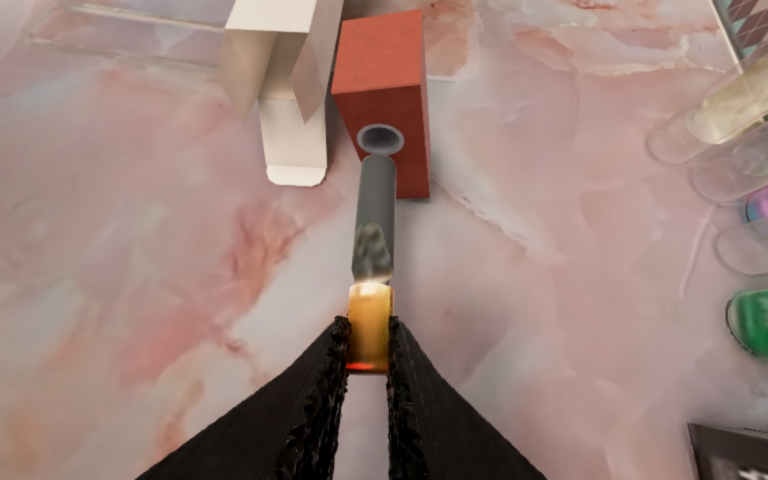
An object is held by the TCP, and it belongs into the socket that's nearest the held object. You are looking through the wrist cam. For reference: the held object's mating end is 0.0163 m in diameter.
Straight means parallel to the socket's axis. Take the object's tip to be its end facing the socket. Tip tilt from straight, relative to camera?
7° away from the camera.

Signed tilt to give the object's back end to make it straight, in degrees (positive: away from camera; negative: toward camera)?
+7°

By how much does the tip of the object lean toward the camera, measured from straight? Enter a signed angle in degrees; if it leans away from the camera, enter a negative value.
-7°

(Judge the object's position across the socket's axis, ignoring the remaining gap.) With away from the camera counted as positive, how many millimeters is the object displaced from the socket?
3.6 mm

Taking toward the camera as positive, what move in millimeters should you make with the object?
3.6 mm
